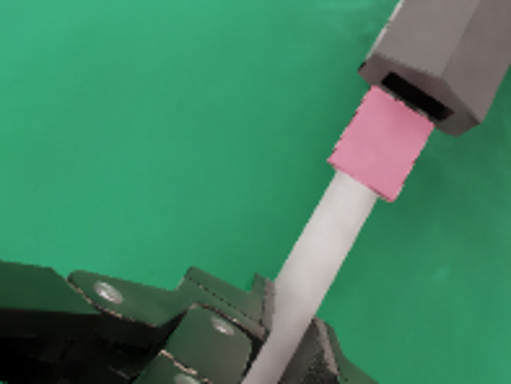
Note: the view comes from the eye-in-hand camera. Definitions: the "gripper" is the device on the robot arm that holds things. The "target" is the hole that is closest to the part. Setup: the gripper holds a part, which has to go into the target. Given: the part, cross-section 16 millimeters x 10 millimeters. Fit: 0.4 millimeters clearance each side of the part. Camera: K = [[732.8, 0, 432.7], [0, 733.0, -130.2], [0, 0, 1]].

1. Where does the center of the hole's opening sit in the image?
(416, 97)
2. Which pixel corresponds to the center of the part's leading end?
(400, 105)
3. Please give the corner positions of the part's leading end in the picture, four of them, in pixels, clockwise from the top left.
(372, 83), (435, 122), (428, 126), (368, 89)
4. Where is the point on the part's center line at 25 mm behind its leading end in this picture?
(340, 214)
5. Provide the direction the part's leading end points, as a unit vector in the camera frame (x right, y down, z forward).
[0.48, -0.76, 0.43]
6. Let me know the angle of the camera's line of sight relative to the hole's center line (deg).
70
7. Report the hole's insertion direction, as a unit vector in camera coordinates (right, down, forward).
[0.45, -0.68, 0.58]
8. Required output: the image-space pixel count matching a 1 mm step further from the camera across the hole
1.6
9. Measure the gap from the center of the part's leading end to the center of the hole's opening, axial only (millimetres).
3.7
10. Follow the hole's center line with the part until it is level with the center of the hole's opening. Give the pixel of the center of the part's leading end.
(408, 91)
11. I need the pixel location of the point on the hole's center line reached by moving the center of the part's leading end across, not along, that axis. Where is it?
(408, 111)
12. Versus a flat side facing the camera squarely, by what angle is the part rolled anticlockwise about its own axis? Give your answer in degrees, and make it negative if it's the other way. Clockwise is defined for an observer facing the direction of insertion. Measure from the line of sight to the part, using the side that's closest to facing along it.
-3
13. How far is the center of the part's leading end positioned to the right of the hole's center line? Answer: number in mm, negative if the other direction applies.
-2.1
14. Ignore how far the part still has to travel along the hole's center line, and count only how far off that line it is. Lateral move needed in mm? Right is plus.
2.1 mm
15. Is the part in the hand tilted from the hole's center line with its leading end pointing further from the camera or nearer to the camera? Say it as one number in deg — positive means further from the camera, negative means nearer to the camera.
-10
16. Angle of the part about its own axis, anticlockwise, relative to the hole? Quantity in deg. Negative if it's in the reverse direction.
4
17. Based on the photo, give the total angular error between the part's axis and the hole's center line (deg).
10
